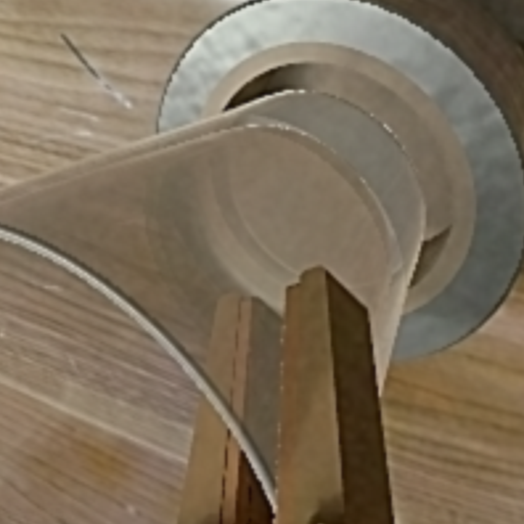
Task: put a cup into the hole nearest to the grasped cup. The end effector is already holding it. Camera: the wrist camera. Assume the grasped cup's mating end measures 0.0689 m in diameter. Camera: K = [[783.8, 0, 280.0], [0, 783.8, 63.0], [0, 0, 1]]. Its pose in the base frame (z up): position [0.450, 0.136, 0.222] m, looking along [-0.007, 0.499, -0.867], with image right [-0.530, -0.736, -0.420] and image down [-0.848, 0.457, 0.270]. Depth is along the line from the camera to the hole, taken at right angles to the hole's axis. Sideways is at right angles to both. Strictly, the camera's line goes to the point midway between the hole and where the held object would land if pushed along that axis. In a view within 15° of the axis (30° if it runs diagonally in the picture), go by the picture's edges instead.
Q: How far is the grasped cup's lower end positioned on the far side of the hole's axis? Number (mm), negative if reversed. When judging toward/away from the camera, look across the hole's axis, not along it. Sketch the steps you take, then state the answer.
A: Leading end at (320, 192), hole at (323, 187)
Gap along the axis ≈ 3.3 mm
Pushed straight in, it lands at (324, 187)
Its miss has a component of 0.7 px toward the camera
Scale that way ≈ 3.09 px/mm
Offset = 0.7 / 3.09 = 0.2 mm
So: -0.2
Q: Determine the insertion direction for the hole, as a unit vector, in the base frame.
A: [0.00, 0.00, -1.00]
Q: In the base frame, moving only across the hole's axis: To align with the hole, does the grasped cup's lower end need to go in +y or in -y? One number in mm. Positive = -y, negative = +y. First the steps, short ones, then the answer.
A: Move right ≈ -0.2 mm, along [-0.95, -0.31, 0.00]
Move away from the camera ≈ 0.2 mm, along [-0.31, 0.95, 0.00]
y: -0.2 × -0.31 + 0.2 × 0.95 = 0.3 mm
So: -0.3
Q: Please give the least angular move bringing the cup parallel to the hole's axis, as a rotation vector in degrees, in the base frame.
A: [3, 0, 0]
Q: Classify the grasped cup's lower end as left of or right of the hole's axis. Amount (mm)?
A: 0.2 mm right
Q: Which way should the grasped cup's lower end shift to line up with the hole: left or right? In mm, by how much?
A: 0.2 mm left
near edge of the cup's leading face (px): (384, 121)
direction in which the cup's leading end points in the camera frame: [0.46, -0.30, 0.84]
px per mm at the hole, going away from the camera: 3.1
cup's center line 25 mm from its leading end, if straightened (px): (281, 235)
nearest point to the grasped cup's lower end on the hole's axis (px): (319, 192)
